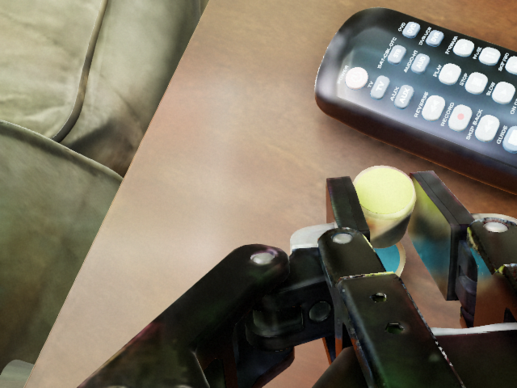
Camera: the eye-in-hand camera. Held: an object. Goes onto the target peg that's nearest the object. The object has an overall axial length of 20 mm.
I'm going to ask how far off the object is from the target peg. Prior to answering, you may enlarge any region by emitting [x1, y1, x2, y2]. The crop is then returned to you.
[310, 130, 490, 310]
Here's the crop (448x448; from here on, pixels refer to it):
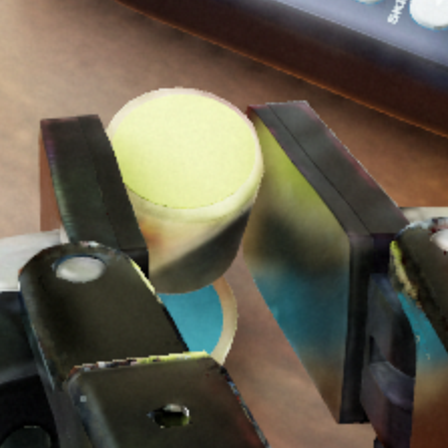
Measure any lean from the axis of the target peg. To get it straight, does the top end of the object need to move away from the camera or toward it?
Toward
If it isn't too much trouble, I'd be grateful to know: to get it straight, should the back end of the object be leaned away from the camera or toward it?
Toward
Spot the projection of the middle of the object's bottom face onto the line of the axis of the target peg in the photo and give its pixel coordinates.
[173, 283]
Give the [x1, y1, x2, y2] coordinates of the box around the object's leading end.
[91, 171, 238, 297]
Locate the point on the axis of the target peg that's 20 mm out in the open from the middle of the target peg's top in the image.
[181, 255]
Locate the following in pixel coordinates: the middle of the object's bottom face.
[164, 232]
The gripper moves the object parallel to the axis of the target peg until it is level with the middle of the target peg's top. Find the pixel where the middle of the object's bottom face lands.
[159, 259]
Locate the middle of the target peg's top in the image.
[167, 308]
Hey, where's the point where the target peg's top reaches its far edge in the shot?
[182, 245]
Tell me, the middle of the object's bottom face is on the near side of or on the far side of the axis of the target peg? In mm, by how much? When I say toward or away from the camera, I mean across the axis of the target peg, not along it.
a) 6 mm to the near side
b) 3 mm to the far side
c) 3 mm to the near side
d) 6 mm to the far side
d
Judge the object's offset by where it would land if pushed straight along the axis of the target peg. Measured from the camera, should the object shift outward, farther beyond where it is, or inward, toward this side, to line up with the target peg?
Inward
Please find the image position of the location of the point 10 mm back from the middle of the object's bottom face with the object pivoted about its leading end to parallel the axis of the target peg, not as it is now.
[171, 202]
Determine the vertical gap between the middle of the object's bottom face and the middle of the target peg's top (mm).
10
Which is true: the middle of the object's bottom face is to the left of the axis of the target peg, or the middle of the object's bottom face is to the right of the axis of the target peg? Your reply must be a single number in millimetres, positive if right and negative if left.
-3
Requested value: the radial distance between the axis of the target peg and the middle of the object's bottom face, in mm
7
